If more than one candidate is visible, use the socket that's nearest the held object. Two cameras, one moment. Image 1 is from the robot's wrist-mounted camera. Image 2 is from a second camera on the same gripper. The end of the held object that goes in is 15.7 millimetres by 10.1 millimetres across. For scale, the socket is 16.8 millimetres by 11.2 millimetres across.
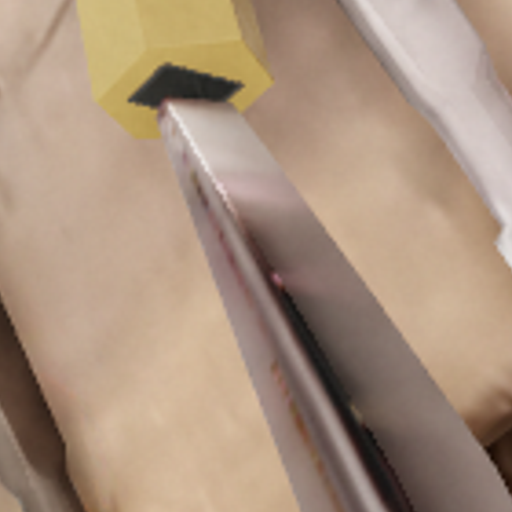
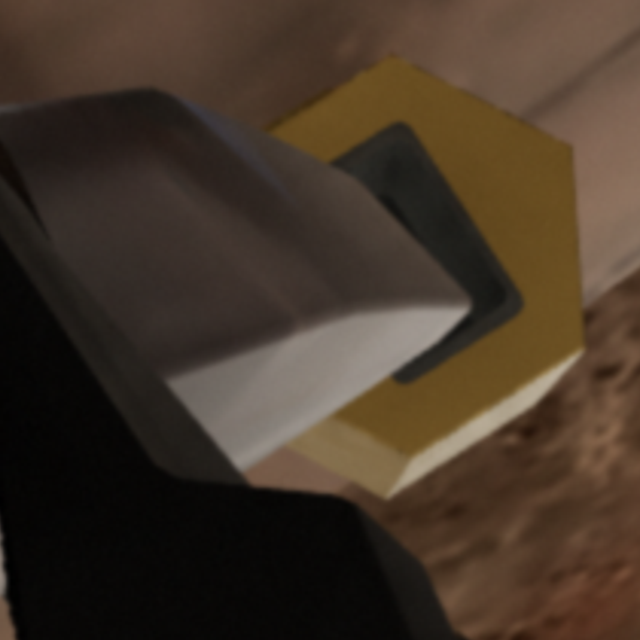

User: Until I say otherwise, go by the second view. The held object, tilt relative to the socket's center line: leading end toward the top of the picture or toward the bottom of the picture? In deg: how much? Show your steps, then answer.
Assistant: Leading end at [392, 260]
50 mm back along its center line: [262, 291]
If it were straight, that would be at [435, 133]
The difference has a component of 151.0 px toward the bottom of the picture
At about 15.01 px/mm, that's 151.0 / 15.01 = 10.1 mm
Its rear end leans asin(10.1 / 50) = 12° that way, so its leading end points toward the top of the picture
Final answer: Up, 12°

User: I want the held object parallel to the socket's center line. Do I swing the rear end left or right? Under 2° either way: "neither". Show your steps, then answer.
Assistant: Leading end at [392, 260]
50 mm back along its center line: [262, 291]
If it were straight, that would be at [435, 133]
The difference has a component of 173.2 px left
At about 15.24 px/mm, that's 173.2 / 15.24 = 11.4 mm
Its rear end leans asin(11.4 / 50) = 13° that way, so its leading end points right
Final answer: Right

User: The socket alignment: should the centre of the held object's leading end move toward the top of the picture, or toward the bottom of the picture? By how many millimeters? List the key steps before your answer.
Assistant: Leading end at [392, 260], socket at [402, 251]
Gap along the axis ≈ 4.9 mm
Pushed straight in, it lands at [389, 270]
Its miss has a component of 18.5 px toward the bottom of the picture
Scale that way ≈ 11.66 px/mm
Offset = 18.5 / 11.66 = 1.6 mm
Final answer: Up, 1.6 mm

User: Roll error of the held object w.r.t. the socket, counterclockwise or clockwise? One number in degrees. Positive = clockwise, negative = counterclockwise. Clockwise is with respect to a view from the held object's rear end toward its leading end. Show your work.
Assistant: Across its leading end, its midline runs from [330, 195] to [455, 326]
Matched to the socket, that would run from [344, 184] to [442, 336]
So it's rolled about 11° counterclockwise
Final answer: -11

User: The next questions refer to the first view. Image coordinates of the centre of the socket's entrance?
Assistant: [186, 92]

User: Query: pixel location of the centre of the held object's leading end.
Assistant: [193, 108]

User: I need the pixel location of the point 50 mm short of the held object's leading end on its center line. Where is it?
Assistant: [300, 312]

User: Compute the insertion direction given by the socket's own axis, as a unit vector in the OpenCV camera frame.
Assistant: [-0.20, -0.77, 0.60]

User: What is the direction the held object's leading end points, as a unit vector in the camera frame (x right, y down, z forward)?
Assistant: [-0.32, -0.55, 0.77]

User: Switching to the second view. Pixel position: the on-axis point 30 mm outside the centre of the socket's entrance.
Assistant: [426, 183]

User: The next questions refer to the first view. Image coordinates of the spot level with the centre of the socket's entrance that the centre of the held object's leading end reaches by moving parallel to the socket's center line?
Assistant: [188, 86]
